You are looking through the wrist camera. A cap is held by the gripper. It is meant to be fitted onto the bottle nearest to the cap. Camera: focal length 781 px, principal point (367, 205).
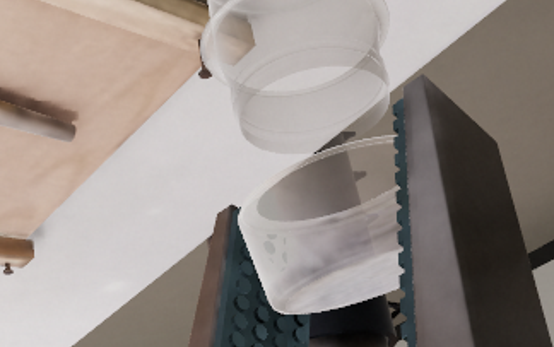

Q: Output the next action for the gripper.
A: Tilt the cap's back end 5 deg left and 7 deg toward the camera, pivoting on its leading end. Shift the cap 1 mm left. Then push it straight on.

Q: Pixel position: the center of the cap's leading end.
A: (339, 185)

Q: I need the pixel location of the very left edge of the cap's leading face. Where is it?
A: (238, 219)

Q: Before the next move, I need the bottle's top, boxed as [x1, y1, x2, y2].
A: [235, 51, 389, 144]

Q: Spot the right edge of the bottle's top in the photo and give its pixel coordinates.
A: (390, 82)

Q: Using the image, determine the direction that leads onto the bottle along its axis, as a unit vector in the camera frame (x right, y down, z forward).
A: [-0.24, -0.88, 0.42]

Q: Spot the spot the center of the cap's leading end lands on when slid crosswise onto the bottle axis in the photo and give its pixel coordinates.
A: (334, 187)

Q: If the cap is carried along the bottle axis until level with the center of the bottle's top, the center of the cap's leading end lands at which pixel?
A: (317, 99)

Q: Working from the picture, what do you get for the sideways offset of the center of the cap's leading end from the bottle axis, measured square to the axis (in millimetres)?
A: 1 mm
